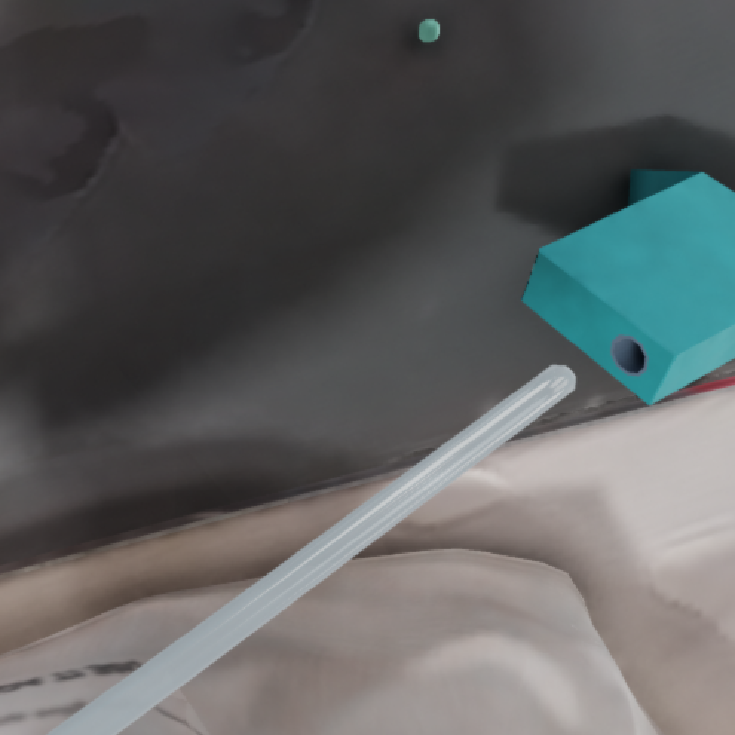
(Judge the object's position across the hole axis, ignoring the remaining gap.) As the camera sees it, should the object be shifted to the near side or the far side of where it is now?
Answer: the far side

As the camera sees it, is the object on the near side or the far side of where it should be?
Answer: the near side

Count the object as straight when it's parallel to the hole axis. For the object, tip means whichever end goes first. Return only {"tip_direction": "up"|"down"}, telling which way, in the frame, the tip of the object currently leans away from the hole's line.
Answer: {"tip_direction": "up"}

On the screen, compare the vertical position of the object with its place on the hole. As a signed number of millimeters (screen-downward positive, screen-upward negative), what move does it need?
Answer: +3 mm

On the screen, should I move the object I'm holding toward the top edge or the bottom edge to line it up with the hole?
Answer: bottom

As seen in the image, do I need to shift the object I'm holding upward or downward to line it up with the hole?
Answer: downward
